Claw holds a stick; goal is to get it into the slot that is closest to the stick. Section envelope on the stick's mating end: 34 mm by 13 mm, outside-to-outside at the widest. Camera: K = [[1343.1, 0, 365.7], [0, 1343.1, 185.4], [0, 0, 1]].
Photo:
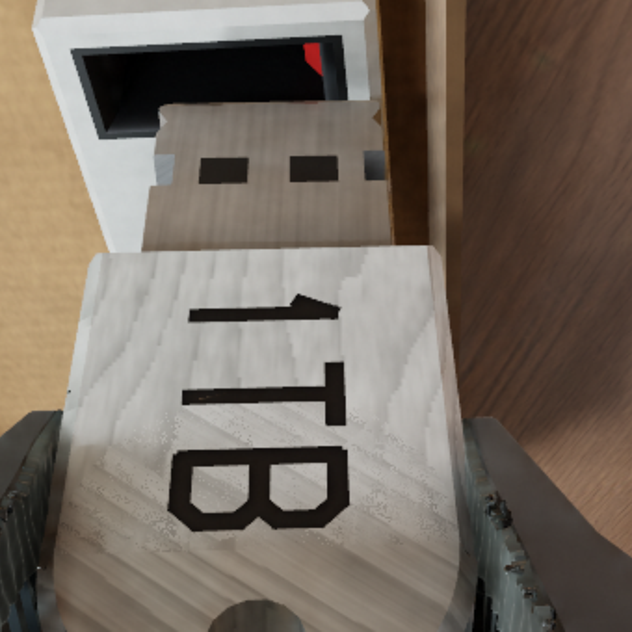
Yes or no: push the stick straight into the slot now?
No. Swing the stick's back end 11 degrees away from the camera, pivoting on its leading end. Twist it 4 degrees counterclockwise, as seen from its back end. Move the stick 9.4 mm left and 2.1 mm away from the camera. Then push it straight in.
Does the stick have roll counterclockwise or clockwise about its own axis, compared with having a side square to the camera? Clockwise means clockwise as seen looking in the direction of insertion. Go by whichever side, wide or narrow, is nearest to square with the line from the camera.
Counterclockwise
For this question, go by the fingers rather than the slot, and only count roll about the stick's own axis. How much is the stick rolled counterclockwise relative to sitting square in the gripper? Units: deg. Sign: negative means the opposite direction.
0
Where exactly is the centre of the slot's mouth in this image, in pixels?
(215,89)
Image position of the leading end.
(272,129)
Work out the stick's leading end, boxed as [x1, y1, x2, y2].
[162, 95, 378, 162]
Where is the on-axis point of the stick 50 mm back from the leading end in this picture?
(267,364)
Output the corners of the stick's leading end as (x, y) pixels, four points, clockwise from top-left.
(162,99), (378,95), (377,158), (169,162)
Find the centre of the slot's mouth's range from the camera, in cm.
22.1 cm
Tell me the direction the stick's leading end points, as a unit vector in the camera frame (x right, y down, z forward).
[-0.04, -0.64, 0.77]
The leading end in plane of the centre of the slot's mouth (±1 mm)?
No
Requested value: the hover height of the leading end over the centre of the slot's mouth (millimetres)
9.9 mm
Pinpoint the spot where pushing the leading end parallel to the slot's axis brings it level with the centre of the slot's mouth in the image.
(273,84)
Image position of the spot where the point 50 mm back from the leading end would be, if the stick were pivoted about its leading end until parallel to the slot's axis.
(262,409)
